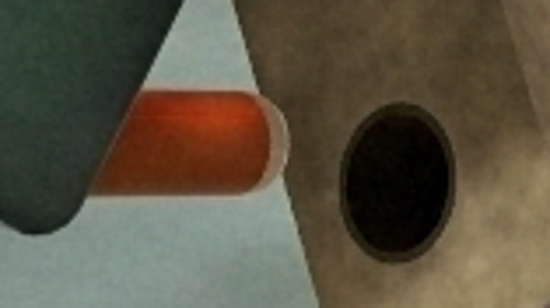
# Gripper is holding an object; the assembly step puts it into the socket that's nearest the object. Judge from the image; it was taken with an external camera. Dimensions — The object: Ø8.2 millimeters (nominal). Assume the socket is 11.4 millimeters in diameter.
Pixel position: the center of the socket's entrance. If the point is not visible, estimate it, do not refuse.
(396, 183)

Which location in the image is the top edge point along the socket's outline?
(402, 113)

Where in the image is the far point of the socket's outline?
(346, 178)

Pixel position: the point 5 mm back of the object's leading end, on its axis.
(211, 143)

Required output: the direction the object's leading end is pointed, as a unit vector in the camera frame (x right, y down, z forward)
[0.70, -0.04, 0.71]

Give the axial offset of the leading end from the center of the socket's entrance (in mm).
16.7

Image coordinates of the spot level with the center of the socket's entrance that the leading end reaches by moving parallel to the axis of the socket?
(405, 156)
